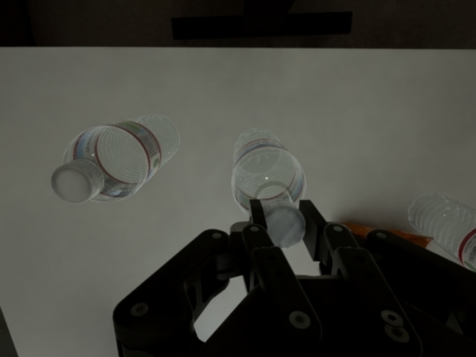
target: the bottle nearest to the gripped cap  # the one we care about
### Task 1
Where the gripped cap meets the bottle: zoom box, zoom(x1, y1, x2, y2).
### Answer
zoom(220, 150, 330, 260)
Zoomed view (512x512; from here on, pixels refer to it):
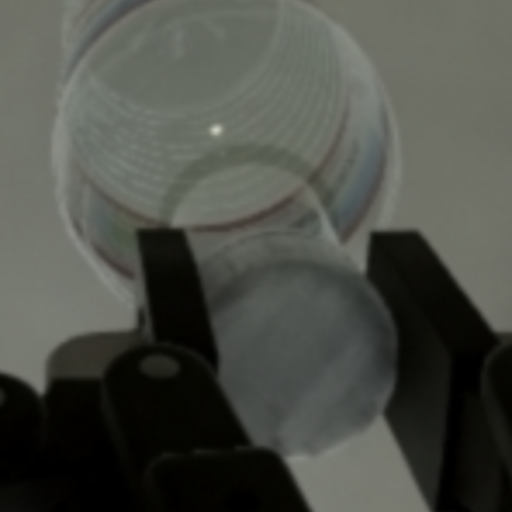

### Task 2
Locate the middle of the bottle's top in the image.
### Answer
[248, 234]

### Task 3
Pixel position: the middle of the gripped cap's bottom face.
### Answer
[274, 325]

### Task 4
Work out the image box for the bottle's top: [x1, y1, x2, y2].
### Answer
[155, 146, 342, 318]

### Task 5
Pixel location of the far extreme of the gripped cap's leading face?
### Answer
[304, 416]

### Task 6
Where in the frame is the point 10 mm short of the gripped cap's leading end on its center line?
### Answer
[288, 350]

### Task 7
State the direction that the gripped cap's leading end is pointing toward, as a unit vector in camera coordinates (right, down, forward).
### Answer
[-0.02, -0.17, 0.99]

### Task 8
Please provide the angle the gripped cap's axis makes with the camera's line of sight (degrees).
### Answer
21.3°

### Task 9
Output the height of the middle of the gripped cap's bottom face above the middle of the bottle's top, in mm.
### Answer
24.8 mm

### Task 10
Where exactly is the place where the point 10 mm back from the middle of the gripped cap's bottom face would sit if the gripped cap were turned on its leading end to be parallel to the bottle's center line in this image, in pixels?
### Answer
[286, 361]

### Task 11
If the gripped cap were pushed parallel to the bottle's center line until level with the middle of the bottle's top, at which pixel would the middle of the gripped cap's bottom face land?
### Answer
[251, 253]

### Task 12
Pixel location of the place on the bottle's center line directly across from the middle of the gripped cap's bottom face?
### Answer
[271, 305]

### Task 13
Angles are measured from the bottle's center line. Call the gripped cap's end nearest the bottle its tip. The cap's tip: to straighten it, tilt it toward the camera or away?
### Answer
Toward, by 7.7°.

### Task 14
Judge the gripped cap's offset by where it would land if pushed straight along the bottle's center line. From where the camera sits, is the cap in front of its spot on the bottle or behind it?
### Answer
behind

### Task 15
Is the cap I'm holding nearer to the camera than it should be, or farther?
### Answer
It's farther than it should be.
